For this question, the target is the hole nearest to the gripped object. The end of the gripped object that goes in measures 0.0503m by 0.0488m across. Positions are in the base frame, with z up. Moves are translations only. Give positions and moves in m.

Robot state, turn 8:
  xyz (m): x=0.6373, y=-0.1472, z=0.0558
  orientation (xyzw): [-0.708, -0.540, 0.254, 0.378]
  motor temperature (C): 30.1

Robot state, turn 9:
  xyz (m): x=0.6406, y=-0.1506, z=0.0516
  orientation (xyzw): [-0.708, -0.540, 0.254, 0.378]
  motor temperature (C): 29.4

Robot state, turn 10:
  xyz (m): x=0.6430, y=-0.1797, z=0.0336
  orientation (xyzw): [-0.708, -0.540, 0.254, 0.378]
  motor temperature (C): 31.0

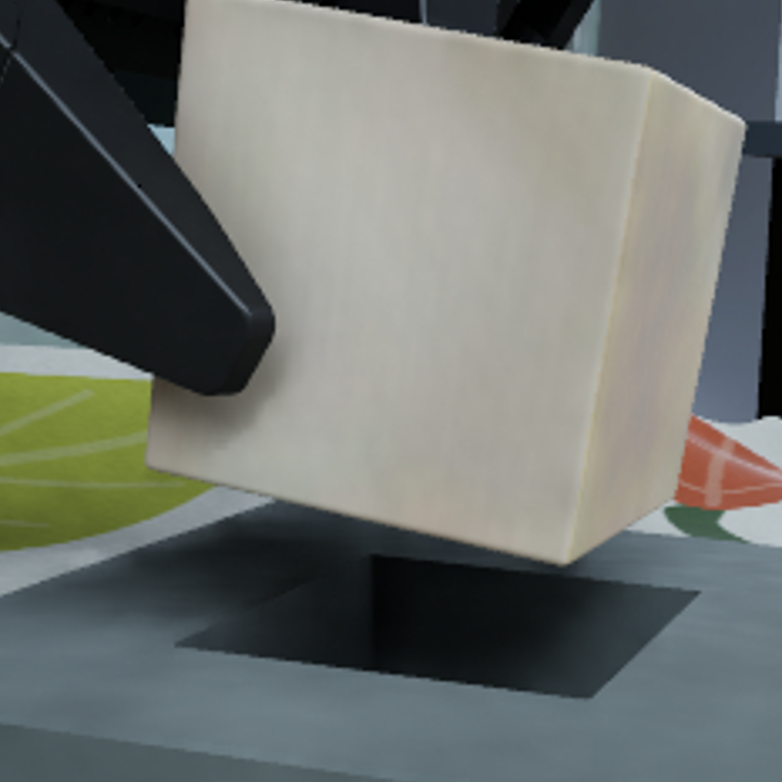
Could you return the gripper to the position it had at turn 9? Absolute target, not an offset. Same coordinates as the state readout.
x=0.6406, y=-0.1506, z=0.0516
